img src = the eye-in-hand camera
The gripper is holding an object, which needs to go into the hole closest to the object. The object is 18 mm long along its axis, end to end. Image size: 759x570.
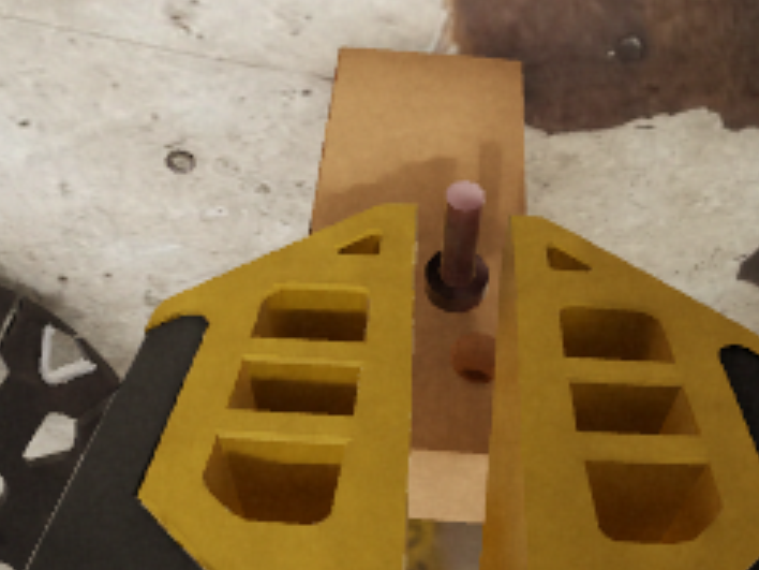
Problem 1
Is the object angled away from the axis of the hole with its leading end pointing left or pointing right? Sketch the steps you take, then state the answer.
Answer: Leading end at (455, 286)
10 mm back along its center line: (459, 239)
If it were straight, that would be at (463, 237)
The difference has a component of 3.4 px left
At about 8.21 px/mm, that's 3.4 / 8.21 = 0.4 mm
Its back end leans asin(0.4 / 10) = 2° that way, so its leading end points right
So: right
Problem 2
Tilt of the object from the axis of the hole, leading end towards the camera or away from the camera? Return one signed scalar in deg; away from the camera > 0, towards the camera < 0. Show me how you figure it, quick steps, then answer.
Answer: If it were straight, the object would be seen about 37° from end-on
It's seen about 35° from end-on
Its back end leans 37 - 35 = 2° towards the camera, so its leading end points away from the camera
So: 2
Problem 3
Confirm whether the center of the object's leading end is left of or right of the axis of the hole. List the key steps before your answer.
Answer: Leading end at (455, 286), hole at (478, 357)
Gap along the axis ≈ 26.7 mm
Pushed straight in, it lands at (439, 390)
Its miss has a component of 32.6 px left
Scale that way ≈ 6.47 px/mm
Offset = 32.6 / 6.47 = 5.0 mm
So: left
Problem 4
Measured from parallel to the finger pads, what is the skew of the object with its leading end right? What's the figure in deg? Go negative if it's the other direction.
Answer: 1
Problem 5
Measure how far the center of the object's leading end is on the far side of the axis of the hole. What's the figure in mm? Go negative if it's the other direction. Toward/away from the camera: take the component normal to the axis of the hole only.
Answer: -7.2
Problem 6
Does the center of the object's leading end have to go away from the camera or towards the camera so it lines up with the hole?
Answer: away
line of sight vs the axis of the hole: 33 degrees
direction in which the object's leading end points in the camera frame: [0.00, 0.60, 0.80]
